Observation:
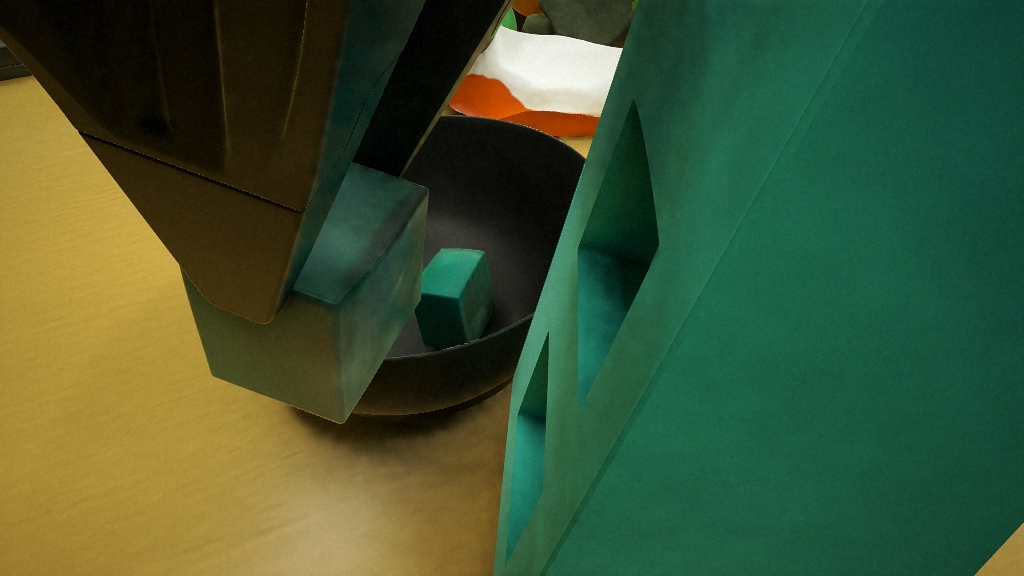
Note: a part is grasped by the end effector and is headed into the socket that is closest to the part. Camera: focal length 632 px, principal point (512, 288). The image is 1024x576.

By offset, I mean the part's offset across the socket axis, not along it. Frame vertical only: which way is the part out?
Toward the bottom
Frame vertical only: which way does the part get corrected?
Toward the top
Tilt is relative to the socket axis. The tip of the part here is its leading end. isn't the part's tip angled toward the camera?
yes
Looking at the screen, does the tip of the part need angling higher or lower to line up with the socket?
Higher
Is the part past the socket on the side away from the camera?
Yes
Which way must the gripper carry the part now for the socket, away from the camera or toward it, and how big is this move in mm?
Toward the camera, 12.9 mm.
